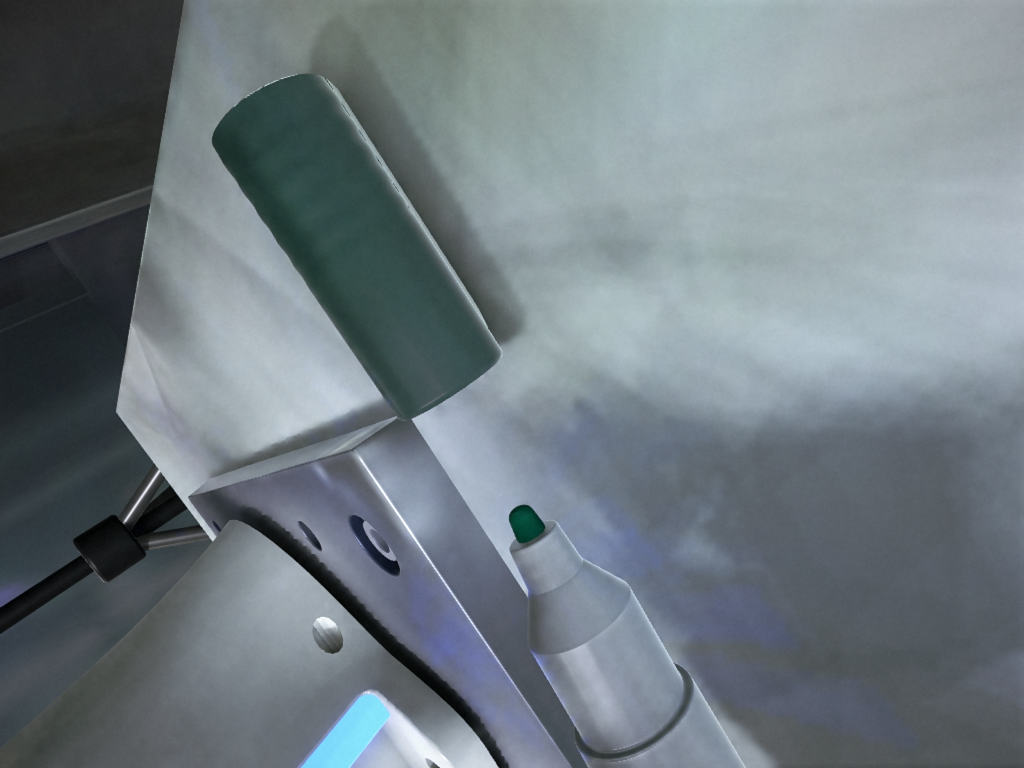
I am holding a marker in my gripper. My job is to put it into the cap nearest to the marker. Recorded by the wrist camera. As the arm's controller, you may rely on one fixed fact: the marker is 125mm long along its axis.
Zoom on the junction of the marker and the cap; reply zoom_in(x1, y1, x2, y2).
zoom_in(240, 230, 740, 730)
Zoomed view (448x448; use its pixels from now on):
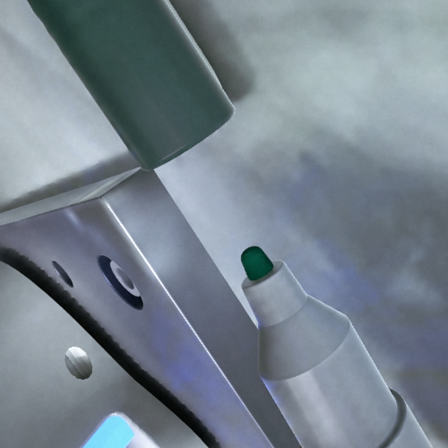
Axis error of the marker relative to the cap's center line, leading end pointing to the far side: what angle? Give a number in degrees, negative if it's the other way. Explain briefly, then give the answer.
Leading end at [247, 248]
30 mm back along its center line: [350, 425]
If it were straight, that would be at [354, 409]
The difference has a component of 11.6 px to the near side
At about 4.55 px/mm, that's 11.6 / 4.55 = 2.5 mm
Its rear end leans asin(2.5 / 30) = 5° that way, so its leading end points to the far side
Answer: 5
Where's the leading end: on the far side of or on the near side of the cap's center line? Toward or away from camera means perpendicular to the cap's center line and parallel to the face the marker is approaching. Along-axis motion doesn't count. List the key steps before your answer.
Leading end at [247, 248], cap at [190, 140]
Gap along the axis ≈ 16.1 mm
Pushed straight in, it lands at [184, 154]
Its miss has a component of 8.2 px to the near side
Scale that way ≈ 0.81 px/mm
Offset = 8.2 / 0.81 = 10.1 mm
Answer: near side
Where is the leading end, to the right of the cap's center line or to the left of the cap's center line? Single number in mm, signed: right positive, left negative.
-1.8
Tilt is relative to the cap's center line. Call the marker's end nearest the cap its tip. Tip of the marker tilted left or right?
Right
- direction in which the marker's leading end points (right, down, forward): [-0.49, -0.87, -0.07]
